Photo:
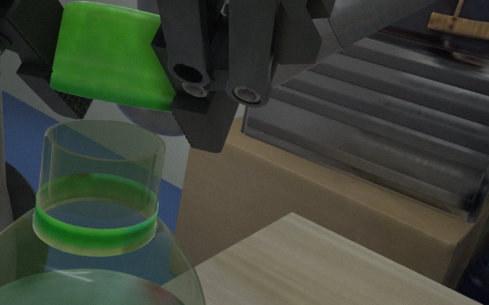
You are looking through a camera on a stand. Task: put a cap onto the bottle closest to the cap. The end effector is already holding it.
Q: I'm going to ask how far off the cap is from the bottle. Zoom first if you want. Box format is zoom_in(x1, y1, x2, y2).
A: zoom_in(10, 0, 240, 230)
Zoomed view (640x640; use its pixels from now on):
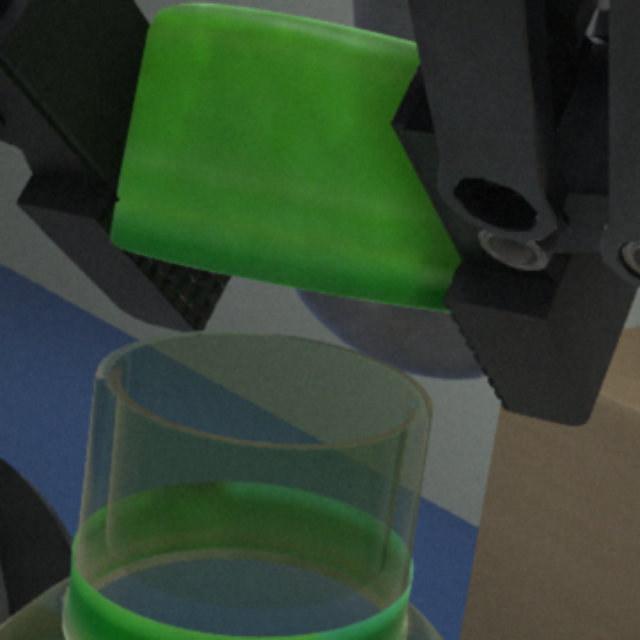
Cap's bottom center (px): [315, 279]
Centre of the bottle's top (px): [270, 386]
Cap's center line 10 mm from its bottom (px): [336, 151]
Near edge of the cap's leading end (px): [318, 292]
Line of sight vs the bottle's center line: 68.7 deg
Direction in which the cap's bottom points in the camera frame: [-0.19, 0.97, 0.11]
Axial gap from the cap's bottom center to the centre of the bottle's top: 7.6 mm
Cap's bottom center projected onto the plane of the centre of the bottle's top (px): [304, 369]
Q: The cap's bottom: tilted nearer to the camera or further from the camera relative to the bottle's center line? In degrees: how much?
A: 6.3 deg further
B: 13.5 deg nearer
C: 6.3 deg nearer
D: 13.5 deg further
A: B
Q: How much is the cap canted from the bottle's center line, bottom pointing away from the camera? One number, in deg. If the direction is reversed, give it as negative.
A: -13.5
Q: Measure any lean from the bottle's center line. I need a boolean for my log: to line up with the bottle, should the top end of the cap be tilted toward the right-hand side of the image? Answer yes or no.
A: no
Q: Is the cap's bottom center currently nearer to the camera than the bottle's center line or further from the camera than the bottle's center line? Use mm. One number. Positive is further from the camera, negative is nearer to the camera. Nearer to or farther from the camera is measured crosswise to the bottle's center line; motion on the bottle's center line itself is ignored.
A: 4.5
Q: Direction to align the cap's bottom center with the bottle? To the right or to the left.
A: Left
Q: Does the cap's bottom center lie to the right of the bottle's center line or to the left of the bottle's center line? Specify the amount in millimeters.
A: 2.4 mm right
